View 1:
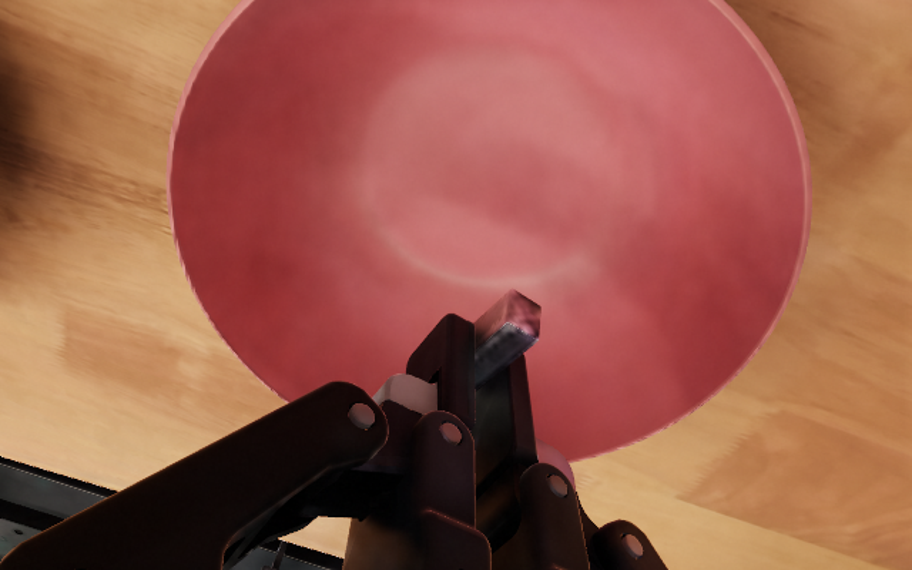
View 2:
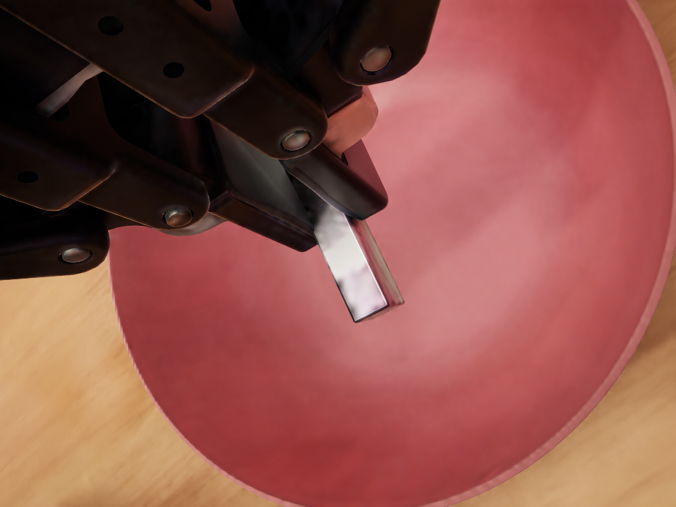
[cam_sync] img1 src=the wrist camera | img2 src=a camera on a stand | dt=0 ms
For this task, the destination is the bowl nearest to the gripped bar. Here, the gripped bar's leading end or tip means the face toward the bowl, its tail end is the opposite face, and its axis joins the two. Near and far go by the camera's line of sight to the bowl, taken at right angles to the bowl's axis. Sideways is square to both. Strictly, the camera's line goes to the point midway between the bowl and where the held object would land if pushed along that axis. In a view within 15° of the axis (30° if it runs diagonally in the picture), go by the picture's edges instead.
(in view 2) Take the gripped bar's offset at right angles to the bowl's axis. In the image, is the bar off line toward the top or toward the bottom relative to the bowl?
Toward the bottom

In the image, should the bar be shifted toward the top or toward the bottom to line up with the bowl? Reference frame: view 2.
Toward the top

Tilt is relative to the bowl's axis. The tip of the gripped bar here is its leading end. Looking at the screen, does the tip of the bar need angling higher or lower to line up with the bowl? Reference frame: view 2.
Lower

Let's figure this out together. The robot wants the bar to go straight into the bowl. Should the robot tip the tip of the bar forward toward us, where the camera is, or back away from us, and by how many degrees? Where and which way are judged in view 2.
Forward toward us, 7 degrees.

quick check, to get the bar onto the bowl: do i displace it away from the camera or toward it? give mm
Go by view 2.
away from the camera, 15.1 mm
